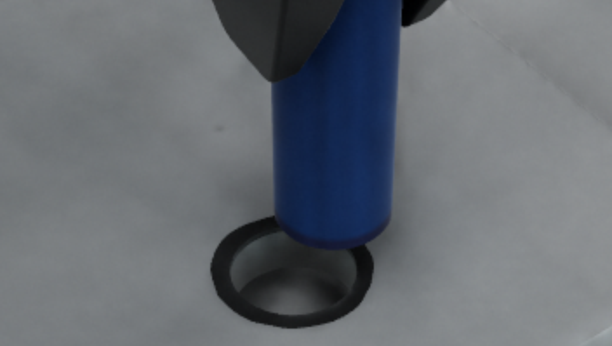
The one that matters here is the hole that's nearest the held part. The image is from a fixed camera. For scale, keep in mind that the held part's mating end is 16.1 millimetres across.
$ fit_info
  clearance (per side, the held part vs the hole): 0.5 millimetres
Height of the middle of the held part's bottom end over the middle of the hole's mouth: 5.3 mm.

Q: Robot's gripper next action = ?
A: Move the held part 0.0054 m left and 0.0058 m closer to the camera. Then slide it straight in.
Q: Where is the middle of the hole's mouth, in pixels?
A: (293, 269)
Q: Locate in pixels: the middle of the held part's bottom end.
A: (333, 211)
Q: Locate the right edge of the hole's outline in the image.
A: (357, 268)
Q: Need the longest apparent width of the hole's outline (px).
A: 126 px
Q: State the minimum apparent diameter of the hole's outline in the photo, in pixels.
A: 89 px
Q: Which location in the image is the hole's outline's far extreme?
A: (293, 225)
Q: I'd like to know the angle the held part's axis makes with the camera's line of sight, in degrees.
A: 46 deg
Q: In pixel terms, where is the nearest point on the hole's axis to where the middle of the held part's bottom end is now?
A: (293, 241)
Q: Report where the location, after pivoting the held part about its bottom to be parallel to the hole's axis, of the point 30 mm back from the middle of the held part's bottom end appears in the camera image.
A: (332, 33)
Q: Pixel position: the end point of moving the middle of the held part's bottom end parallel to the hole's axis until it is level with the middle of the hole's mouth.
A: (333, 239)
